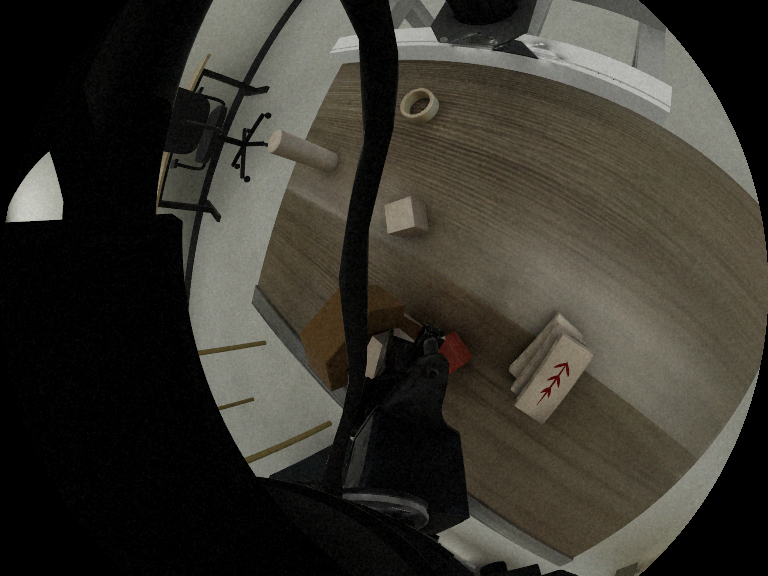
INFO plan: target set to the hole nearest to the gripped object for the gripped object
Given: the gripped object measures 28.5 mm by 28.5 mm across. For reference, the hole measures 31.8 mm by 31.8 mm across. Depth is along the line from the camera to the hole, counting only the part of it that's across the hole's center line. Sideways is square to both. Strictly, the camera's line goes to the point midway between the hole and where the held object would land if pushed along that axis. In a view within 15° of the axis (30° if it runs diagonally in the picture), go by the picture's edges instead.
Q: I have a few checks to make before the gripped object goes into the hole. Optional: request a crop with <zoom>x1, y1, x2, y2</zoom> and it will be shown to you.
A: <zoom>320, 290, 430, 400</zoom>
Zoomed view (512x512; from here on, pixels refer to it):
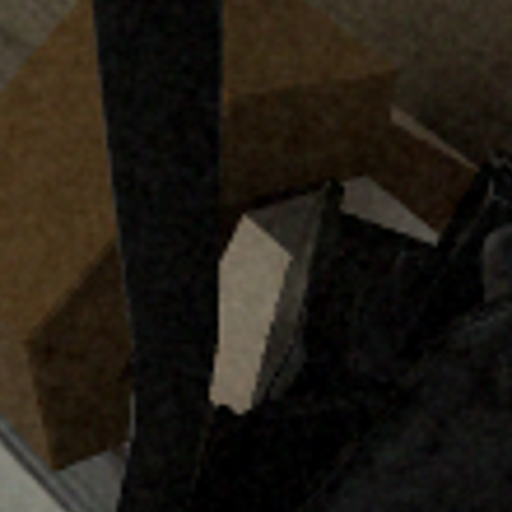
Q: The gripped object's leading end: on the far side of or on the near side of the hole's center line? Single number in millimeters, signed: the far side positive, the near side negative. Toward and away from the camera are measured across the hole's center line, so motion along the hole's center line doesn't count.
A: 2.1
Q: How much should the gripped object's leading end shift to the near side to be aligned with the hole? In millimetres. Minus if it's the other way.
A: 2.1
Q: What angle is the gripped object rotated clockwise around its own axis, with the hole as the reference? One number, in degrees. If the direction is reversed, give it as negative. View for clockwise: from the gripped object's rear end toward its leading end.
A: -3
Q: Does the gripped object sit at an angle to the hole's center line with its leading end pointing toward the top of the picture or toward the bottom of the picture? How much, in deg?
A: Up, 1°
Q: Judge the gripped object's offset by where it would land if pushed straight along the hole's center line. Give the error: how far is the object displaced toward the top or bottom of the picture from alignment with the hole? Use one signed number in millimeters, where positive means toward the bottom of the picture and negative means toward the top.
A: -5.4 mm
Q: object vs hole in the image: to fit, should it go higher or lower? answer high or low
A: low
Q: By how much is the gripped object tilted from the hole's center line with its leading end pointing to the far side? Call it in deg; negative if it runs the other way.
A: 1
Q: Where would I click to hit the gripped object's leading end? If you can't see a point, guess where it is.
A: (270, 267)
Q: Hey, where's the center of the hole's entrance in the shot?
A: (227, 278)
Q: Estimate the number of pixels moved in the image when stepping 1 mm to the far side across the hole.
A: 2.7
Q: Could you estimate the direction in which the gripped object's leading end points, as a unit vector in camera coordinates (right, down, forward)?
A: [-0.69, -0.53, 0.49]
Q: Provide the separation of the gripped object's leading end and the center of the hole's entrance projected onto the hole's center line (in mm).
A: 3.0 mm
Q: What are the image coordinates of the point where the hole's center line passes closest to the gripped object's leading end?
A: (241, 291)
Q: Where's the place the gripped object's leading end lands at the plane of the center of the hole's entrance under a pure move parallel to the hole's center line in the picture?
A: (256, 254)
